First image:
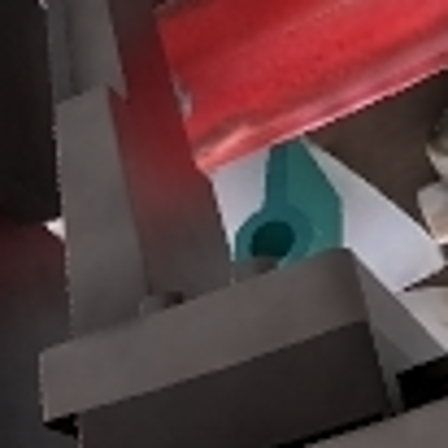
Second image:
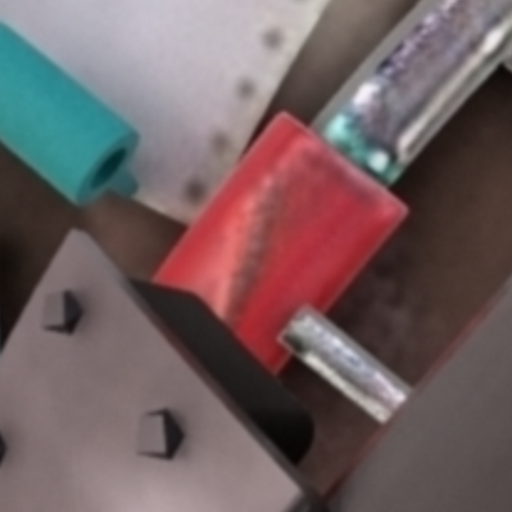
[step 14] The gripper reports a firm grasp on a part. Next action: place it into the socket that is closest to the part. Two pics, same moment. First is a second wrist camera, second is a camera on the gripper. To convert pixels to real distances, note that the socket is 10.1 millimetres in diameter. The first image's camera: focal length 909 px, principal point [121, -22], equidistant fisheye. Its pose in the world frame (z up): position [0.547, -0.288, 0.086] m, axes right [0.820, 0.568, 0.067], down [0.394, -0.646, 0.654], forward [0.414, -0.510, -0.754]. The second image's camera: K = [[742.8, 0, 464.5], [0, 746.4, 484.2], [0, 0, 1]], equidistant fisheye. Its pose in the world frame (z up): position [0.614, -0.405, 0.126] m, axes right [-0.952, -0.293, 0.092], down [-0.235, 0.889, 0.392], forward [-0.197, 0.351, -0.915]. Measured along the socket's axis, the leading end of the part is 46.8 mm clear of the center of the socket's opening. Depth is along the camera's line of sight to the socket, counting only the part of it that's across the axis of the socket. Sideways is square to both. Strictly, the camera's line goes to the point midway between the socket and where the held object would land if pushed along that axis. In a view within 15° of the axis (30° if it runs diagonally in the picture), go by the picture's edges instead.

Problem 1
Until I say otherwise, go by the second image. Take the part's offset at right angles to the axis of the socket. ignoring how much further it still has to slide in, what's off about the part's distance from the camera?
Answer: it's too far
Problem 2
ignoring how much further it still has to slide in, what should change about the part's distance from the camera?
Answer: make it closer
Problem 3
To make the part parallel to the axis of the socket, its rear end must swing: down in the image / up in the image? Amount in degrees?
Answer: Down, 1°
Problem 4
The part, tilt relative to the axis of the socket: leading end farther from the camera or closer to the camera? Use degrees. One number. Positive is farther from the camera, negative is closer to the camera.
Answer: -1
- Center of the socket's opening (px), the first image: [271, 241]
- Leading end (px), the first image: [169, 110]
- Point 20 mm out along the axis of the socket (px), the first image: [233, 196]
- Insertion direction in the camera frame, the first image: [0.49, 0.64, 0.60]
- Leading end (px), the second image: [291, 320]
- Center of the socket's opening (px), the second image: [108, 168]
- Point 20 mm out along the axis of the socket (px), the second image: [184, 232]
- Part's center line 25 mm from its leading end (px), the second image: [390, 400]
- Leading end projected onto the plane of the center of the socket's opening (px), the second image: [111, 170]
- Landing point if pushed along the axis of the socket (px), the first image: [271, 232]
